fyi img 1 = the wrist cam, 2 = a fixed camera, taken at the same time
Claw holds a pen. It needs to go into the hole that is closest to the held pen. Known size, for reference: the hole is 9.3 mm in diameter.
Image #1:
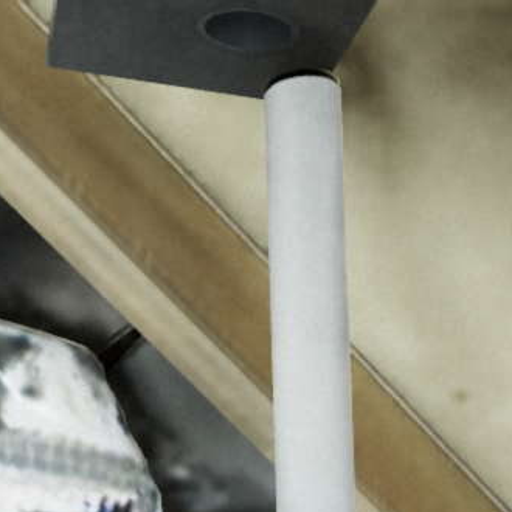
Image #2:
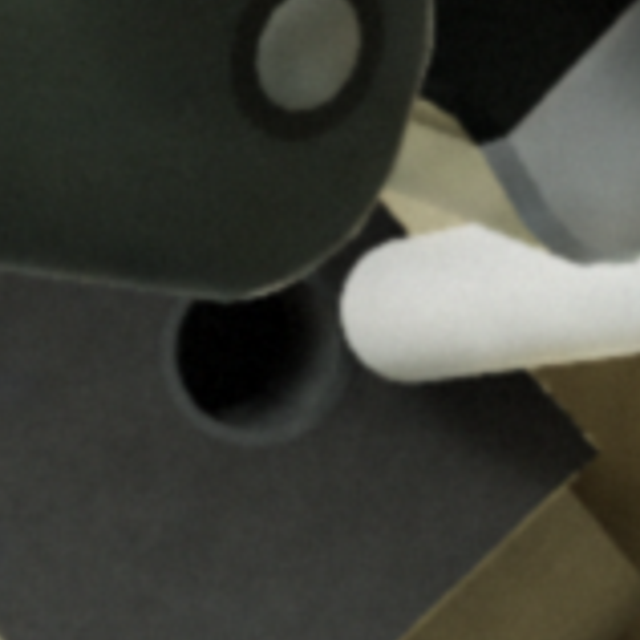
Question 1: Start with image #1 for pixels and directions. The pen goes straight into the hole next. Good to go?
No. Swing the pen's tail end 10° left, pivoting on its leading end. Move the pen 6 mm left and 4 mm to the near side. Then guide it straight in.
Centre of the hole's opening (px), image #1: [248, 30]
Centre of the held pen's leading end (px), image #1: [301, 81]
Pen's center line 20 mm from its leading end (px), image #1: [307, 261]
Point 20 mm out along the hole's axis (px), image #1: [221, 212]
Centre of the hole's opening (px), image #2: [258, 349]
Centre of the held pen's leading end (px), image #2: [400, 312]
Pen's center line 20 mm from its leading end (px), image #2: [542, 287]
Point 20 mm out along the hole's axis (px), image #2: [355, 381]
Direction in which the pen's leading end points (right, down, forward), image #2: [-0.56, 0.08, 0.82]
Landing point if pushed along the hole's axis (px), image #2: [384, 307]
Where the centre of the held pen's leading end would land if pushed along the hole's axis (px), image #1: [306, 51]
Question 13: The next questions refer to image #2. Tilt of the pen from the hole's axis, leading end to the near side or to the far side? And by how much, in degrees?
3° to the near side
